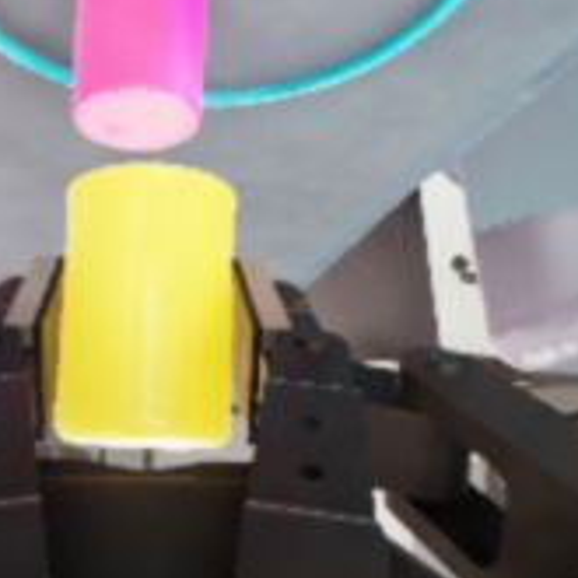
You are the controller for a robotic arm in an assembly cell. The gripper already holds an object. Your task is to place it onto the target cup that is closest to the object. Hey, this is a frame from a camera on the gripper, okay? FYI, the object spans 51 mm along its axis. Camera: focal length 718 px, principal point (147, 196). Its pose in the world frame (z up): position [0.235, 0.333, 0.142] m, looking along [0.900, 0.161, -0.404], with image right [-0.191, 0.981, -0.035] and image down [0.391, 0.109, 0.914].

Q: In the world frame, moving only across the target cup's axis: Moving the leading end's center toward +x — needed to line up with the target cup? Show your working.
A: Move to the right ≈ -3.9 mm, along [-0.17, 0.99, 0.00]
Move away from the viewer ≈ -8.1 mm, along [0.99, 0.17, 0.00]
x: -3.9 × -0.17 + -8.1 × 0.99 = -7.4 mm
Answer: no

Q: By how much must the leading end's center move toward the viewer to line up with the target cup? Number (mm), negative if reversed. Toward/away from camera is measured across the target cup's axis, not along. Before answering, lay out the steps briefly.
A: Leading end at (151, 199), target cup at (136, 124)
Gap along the axis ≈ 14.2 mm
Pushed straight on, it lands at (153, 142)
Its miss has a component of 17.3 px away from the viewer
Scale that way ≈ 2.15 px/mm
Offset = 17.3 / 2.15 = 8.0 mm
Answer: 8.0

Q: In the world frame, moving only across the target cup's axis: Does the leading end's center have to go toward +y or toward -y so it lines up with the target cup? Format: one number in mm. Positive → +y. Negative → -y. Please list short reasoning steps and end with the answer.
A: Move to the right ≈ -3.9 mm, along [-0.17, 0.99, 0.00]
Move away from the viewer ≈ -8.1 mm, along [0.99, 0.17, 0.00]
y: -3.9 × 0.99 + -8.1 × 0.17 = -5.2 mm
Answer: -5.2

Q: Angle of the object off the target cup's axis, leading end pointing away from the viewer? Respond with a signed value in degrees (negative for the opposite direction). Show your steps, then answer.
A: If it were straight, the object would be seen about 66° from end-on
It's seen about 67° from end-on
Its back end leans 67 - 66 = 1° away from the viewer, so its leading end points toward the viewer
Answer: -1

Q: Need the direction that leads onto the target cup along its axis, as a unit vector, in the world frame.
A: [0.00, 0.00, -1.00]

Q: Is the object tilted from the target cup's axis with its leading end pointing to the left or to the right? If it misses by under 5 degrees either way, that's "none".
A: none

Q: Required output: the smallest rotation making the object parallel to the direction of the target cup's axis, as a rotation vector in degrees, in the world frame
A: [0, -1, 0]

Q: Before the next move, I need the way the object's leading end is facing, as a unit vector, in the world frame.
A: [-0.02, 0.00, -1.00]
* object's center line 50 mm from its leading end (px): (142, 435)
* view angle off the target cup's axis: 60 degrees
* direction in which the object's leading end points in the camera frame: [0.04, -0.92, 0.39]
